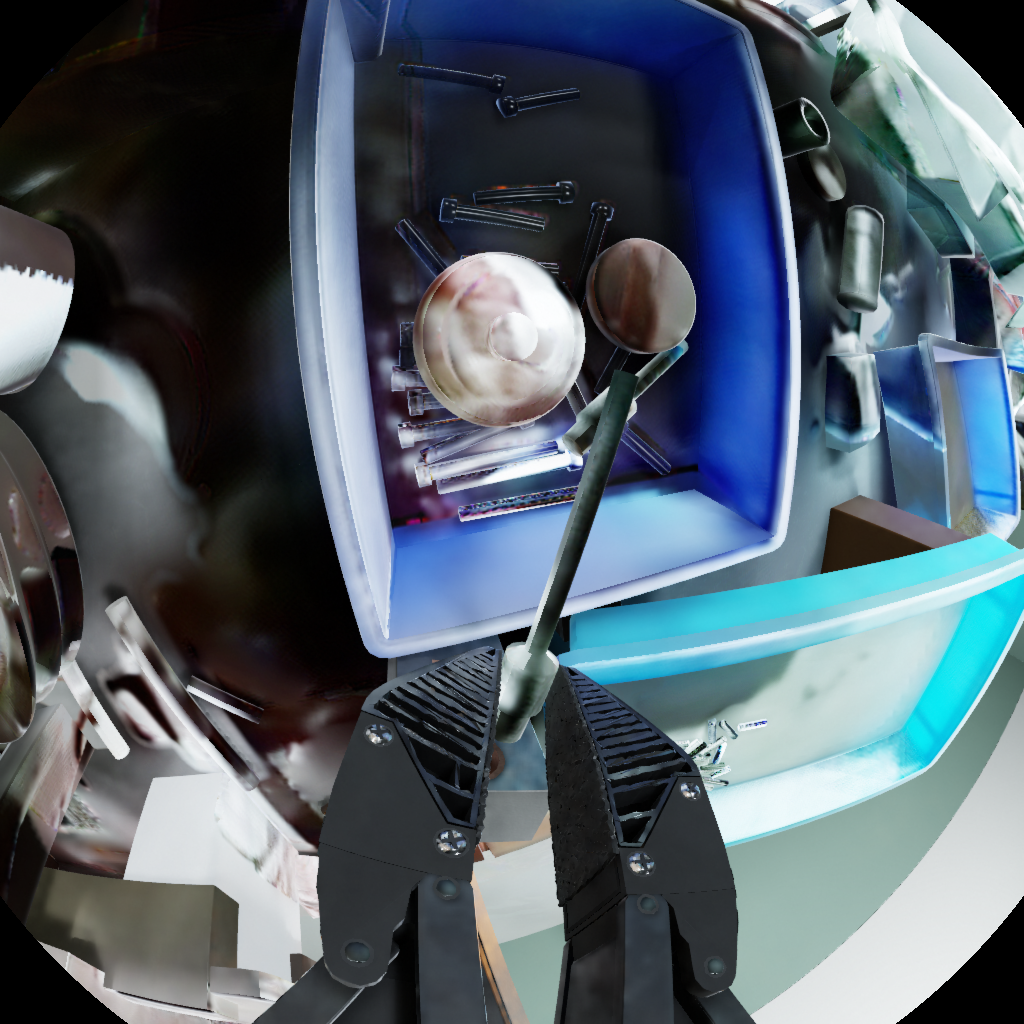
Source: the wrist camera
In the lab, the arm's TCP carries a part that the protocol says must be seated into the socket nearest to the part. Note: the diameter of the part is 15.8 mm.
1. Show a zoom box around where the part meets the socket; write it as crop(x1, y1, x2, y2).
crop(350, 550, 620, 820)
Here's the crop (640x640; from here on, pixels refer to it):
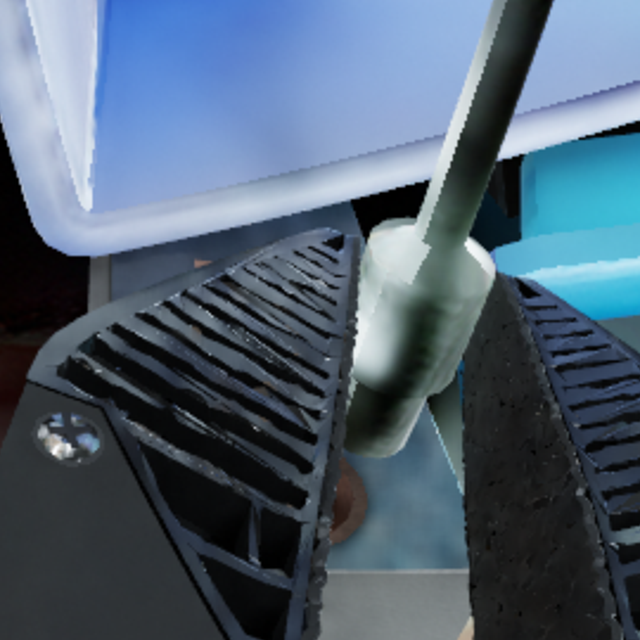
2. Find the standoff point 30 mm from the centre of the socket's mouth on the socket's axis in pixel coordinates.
(338, 316)
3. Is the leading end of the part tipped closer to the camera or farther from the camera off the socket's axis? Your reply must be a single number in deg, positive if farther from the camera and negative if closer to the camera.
1.7
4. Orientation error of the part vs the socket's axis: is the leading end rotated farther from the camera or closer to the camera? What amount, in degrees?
1.7° farther
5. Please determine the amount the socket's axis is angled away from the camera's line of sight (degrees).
45.7
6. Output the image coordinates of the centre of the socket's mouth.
(283, 486)
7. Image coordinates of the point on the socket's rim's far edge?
(300, 442)
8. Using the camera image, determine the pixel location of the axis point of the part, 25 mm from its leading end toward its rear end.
(420, 288)
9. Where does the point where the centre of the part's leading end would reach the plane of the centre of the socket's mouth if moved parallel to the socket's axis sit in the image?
(351, 469)
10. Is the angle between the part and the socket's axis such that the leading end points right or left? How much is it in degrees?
0.9° left
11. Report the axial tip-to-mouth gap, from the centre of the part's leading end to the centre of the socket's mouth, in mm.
8.0
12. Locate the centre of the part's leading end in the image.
(366, 429)
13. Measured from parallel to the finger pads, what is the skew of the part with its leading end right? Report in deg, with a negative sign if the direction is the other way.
1.2
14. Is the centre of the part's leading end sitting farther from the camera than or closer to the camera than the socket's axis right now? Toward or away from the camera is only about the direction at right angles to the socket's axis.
Farther
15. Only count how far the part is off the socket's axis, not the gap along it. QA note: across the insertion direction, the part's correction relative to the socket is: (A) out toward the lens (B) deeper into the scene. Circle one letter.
A
